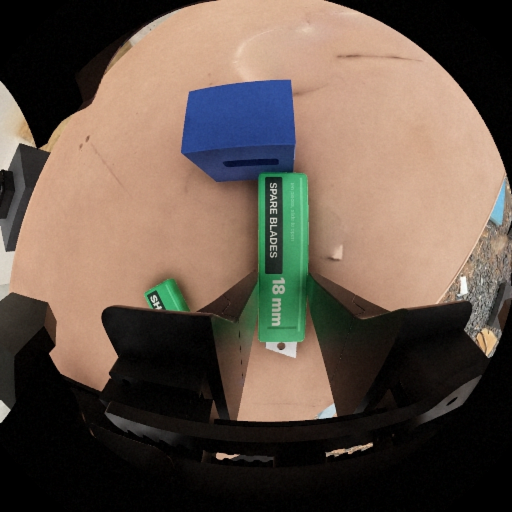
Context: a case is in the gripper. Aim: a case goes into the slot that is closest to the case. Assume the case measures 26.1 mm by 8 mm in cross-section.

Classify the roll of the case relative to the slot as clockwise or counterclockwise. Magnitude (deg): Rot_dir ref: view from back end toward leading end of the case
Clockwise, 6°

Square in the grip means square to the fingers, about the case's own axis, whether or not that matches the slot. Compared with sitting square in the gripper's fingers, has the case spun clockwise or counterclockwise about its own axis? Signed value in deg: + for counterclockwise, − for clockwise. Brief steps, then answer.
Across its leading end, its midline runs from (259, 173) to (305, 174)
Square in the fingers, that would run from (259, 173) to (305, 174)
So it's rolled about 0°
Final answer: 0

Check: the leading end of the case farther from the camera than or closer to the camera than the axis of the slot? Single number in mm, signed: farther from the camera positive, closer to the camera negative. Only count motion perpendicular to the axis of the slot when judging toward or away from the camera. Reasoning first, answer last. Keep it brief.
Leading end at (282, 173), slot at (250, 162)
Gap along the axis ≈ 1.1 mm
Pushed straight in, it lands at (282, 171)
Its miss has a component of 9.2 px farther from the camera
Scale that way ≈ 0.64 px/mm
Offset = 9.2 / 0.64 = 14.4 mm
Final answer: 14.4

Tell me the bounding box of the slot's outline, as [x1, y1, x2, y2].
[221, 158, 279, 167]

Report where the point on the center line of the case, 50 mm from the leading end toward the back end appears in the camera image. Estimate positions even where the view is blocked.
(283, 266)

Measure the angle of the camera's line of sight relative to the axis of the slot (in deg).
69°

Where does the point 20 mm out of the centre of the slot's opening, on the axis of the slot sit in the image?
(250, 202)

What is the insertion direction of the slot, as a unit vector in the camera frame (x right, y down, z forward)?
[0.00, -1.00, -0.06]

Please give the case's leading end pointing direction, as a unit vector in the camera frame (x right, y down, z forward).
[0.00, -1.00, -0.05]

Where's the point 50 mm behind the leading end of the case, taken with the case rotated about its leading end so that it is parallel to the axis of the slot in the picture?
(283, 266)

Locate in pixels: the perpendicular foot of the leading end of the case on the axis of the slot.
(250, 164)

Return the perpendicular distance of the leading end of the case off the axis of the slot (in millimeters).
21.6 mm
